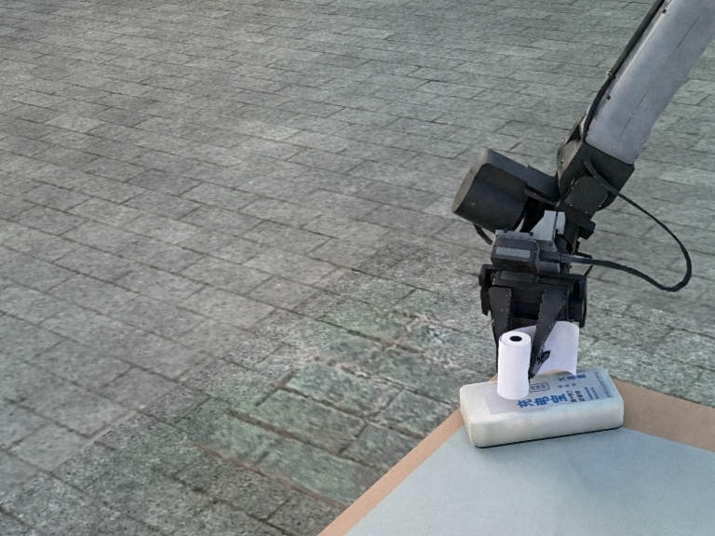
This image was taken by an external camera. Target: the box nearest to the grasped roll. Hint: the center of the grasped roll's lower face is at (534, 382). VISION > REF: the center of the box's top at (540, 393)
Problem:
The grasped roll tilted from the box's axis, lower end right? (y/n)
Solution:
no

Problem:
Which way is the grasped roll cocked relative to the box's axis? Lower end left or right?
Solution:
left

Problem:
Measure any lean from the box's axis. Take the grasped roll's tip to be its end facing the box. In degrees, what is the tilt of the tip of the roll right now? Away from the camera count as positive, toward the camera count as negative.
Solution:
-2°

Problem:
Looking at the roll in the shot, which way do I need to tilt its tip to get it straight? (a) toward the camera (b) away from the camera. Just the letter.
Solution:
b
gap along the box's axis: 14 mm

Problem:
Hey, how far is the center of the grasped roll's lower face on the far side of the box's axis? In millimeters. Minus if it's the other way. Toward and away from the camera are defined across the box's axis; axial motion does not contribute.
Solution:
-2

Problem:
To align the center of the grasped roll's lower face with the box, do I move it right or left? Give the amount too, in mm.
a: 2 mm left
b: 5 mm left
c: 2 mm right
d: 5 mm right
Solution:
d

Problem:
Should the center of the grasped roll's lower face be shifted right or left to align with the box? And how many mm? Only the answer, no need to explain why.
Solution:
5 mm right
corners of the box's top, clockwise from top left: (459, 385), (603, 364), (624, 402), (472, 424)
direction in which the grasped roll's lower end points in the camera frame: [0.03, 0.90, 0.44]
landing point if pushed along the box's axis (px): (534, 394)
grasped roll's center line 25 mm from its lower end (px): (535, 359)
